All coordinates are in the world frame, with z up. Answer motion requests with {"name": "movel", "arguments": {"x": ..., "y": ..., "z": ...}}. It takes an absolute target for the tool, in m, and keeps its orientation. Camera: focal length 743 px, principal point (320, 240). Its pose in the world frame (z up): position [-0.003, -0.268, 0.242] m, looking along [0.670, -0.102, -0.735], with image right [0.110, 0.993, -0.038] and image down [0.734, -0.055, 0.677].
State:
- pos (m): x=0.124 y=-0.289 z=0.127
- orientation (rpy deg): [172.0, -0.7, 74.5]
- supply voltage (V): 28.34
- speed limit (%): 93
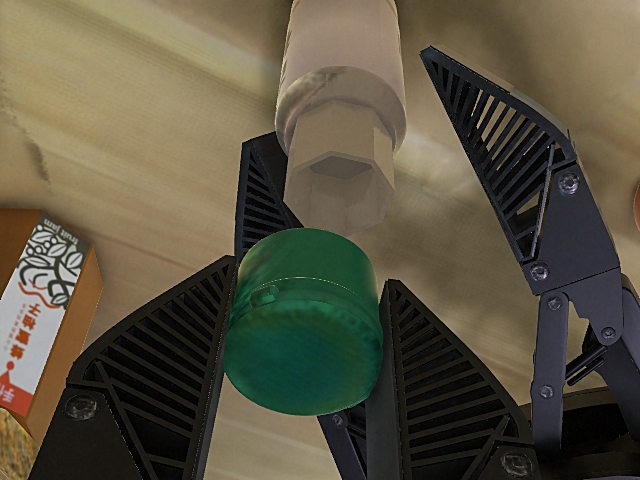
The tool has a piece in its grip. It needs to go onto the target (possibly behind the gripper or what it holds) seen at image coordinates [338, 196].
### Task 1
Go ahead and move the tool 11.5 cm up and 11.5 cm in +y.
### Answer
{"name": "movel", "arguments": {"x": 0.124, "y": -0.174, "z": 0.242}}
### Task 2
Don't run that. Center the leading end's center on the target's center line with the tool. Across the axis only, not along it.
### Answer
{"name": "movel", "arguments": {"x": 0.116, "y": -0.281, "z": 0.127}}
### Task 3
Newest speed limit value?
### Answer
93%
